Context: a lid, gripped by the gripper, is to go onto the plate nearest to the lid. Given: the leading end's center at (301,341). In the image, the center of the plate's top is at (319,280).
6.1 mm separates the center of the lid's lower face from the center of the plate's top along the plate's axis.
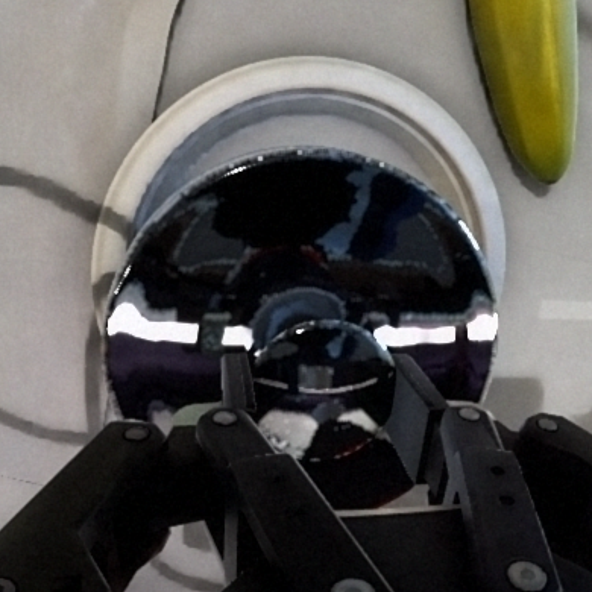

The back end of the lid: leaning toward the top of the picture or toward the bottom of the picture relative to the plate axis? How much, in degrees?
1° down
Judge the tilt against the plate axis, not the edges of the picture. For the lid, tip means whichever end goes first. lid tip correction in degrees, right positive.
-5
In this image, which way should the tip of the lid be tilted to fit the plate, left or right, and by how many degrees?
Left, 5 degrees
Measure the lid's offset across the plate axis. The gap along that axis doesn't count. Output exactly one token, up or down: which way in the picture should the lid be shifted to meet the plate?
up
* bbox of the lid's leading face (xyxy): [108, 147, 478, 499]
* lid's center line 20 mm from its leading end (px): (310,364)
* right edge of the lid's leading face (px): (476,342)
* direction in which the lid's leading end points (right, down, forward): [-0.02, -0.39, 0.92]
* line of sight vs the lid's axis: 22°
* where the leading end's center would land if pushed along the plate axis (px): (297,335)
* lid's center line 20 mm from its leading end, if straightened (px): (316,363)
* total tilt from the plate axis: 5°
